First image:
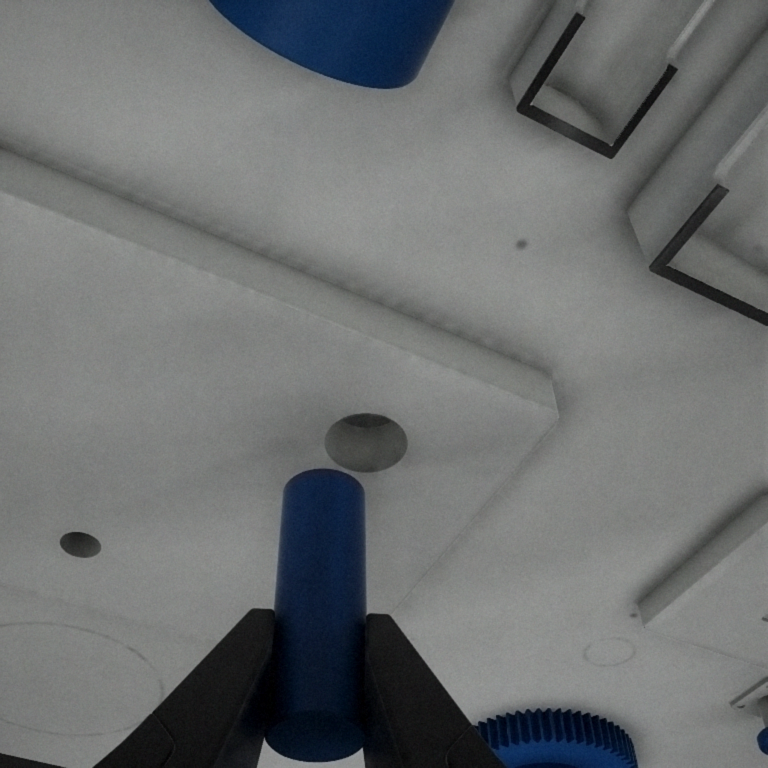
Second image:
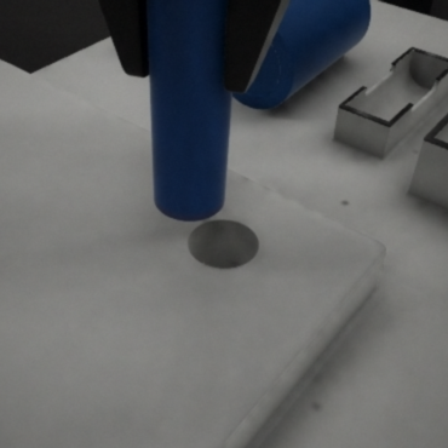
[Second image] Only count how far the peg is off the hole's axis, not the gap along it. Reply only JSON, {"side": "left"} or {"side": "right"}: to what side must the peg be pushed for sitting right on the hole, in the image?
{"side": "right"}

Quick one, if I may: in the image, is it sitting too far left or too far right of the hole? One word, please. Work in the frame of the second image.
left
